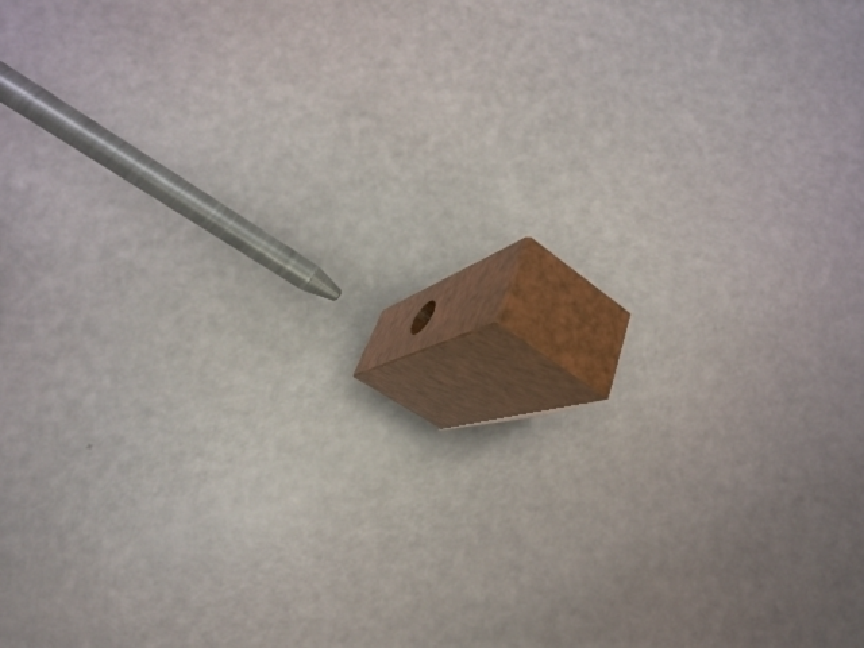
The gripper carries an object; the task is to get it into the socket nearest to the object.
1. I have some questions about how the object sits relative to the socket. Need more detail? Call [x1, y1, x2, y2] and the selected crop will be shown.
[190, 150, 460, 420]
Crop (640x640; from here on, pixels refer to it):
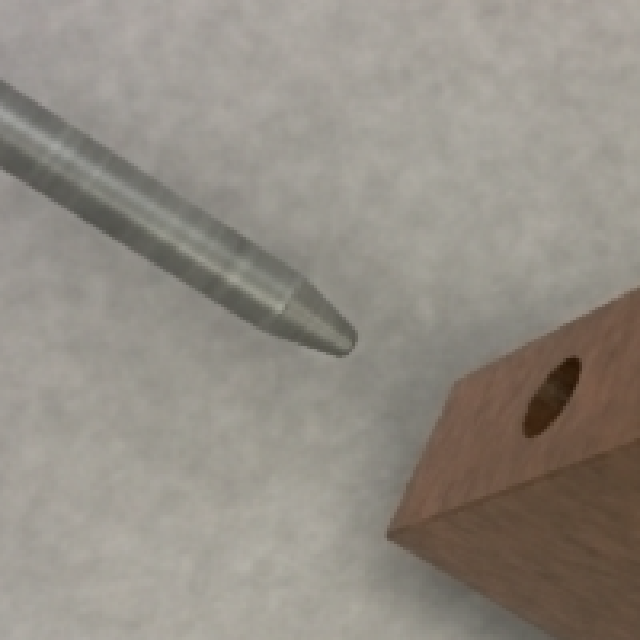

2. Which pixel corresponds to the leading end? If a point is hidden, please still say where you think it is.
(351, 346)

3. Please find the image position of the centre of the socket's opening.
(551, 397)

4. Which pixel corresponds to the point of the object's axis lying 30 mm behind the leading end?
(40, 148)

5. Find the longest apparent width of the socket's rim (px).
95 px

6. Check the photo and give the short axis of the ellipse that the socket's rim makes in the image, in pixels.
32 px

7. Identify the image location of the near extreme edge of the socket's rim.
(566, 405)

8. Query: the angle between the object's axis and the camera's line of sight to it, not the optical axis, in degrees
77 degrees

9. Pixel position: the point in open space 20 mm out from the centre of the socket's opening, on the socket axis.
(365, 274)

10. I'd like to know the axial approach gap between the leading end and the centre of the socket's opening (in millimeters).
17 mm

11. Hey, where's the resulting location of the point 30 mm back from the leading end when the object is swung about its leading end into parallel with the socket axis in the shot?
(40, 148)

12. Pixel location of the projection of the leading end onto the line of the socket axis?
(393, 293)

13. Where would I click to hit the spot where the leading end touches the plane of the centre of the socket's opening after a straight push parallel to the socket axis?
(508, 446)

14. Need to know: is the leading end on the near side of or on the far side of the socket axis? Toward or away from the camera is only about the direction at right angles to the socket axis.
Far side

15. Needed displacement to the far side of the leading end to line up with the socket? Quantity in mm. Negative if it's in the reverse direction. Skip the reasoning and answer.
-3

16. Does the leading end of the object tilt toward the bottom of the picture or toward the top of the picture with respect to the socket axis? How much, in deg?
0 degrees

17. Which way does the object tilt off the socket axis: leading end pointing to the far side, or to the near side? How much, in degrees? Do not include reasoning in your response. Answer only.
0 degrees

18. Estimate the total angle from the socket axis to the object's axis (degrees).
0 degrees
